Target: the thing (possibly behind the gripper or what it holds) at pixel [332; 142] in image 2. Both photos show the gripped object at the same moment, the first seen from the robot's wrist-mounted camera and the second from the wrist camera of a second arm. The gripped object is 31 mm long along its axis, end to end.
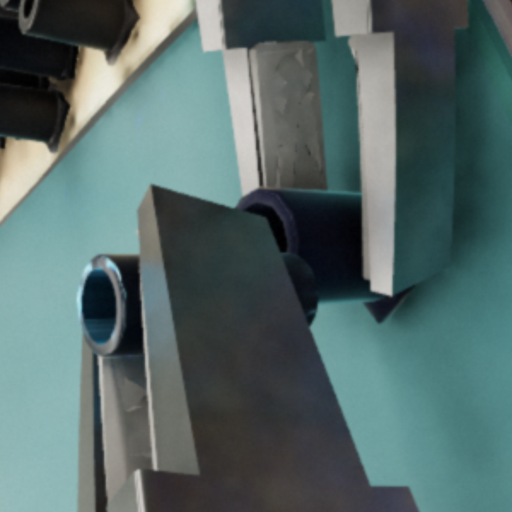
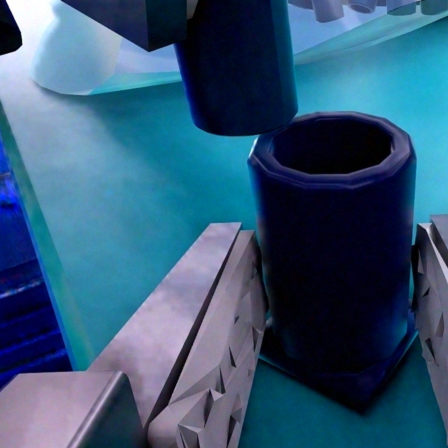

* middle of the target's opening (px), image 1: [256, 246]
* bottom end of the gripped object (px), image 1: [289, 295]
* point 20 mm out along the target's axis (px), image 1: [147, 243]
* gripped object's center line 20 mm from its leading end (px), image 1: [175, 303]
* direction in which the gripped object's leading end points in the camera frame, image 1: [0.82, 0.11, 0.56]
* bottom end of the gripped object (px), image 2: [246, 115]
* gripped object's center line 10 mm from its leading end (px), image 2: [230, 24]
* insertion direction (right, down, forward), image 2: [0.03, 0.74, 0.67]
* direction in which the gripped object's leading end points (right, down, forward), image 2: [0.04, 0.76, 0.65]
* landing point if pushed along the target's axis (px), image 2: [247, 124]
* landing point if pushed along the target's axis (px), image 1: [295, 295]

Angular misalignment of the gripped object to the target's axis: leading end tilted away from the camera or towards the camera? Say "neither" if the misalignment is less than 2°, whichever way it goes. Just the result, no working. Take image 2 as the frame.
neither

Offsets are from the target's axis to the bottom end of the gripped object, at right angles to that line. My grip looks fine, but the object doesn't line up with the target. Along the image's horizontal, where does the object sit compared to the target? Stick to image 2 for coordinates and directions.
To the left of it.

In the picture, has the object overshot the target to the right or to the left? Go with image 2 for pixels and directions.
It has overshot to the left.

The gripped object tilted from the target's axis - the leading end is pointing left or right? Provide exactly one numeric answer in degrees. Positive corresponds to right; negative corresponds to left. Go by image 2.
+1

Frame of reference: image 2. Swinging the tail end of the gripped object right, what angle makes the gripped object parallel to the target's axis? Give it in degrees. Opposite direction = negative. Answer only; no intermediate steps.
+1

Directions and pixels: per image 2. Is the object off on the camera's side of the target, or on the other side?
the other side

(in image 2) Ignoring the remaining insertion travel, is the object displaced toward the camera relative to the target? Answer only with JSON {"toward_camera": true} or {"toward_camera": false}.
{"toward_camera": false}

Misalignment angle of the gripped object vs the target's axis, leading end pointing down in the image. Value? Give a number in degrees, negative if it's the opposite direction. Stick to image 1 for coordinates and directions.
-1

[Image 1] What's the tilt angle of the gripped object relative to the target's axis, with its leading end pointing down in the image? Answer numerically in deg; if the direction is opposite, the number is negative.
-1
